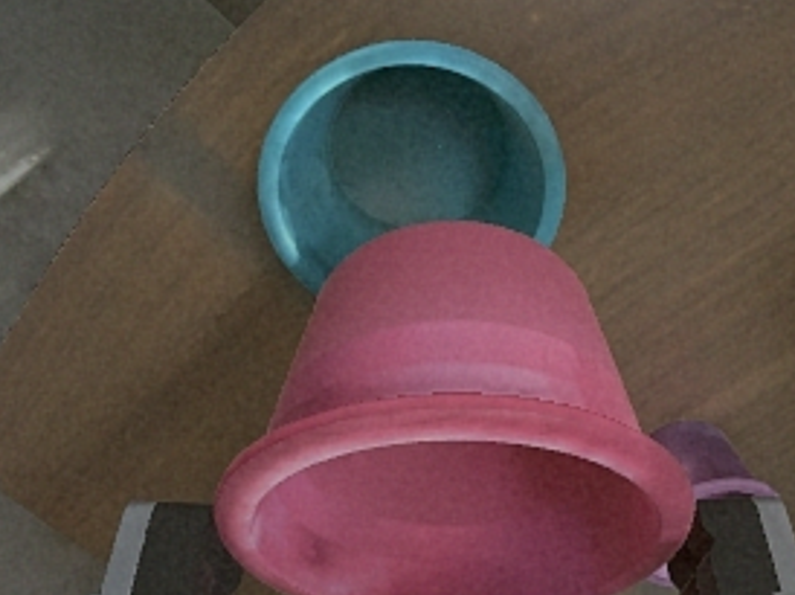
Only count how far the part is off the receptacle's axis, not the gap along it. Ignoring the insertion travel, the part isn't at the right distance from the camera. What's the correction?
Bring it closer to the camera.

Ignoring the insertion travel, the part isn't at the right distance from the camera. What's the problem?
It's too far from the camera.

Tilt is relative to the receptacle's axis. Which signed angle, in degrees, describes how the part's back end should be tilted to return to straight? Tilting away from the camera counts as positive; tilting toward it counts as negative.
-13°

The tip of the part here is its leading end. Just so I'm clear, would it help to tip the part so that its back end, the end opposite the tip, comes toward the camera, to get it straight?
Yes

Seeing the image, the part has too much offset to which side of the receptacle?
The right

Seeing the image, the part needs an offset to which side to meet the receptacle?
The left
